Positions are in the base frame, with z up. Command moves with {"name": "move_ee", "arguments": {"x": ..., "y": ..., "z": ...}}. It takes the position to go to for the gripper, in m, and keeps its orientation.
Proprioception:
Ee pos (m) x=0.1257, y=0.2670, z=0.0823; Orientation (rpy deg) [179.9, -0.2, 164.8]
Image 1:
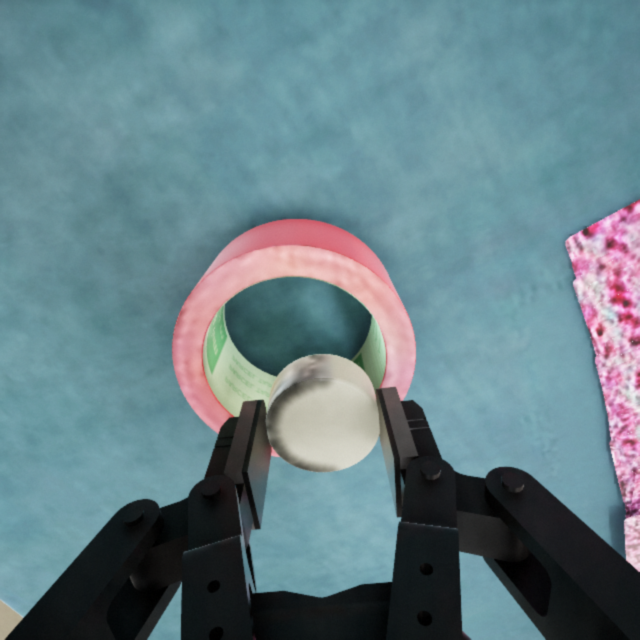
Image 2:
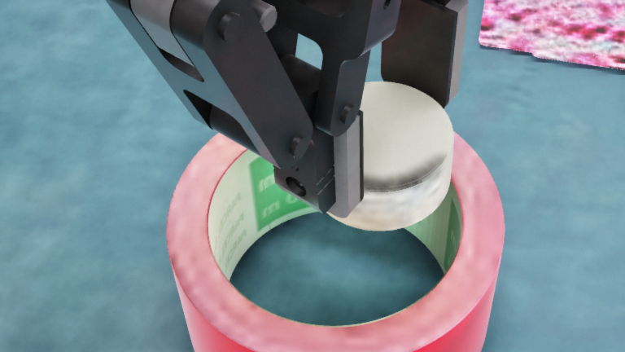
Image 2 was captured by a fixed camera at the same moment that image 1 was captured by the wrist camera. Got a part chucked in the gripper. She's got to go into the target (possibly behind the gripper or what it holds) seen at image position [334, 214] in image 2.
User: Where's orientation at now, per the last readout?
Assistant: [179.9, -0.2, 164.8]
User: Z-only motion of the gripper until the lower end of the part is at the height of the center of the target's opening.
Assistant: {"name": "move_ee", "arguments": {"x": 0.1257, "y": 0.2670, "z": 0.0678}}
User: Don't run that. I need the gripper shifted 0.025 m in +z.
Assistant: {"name": "move_ee", "arguments": {"x": 0.1257, "y": 0.2670, "z": 0.1073}}
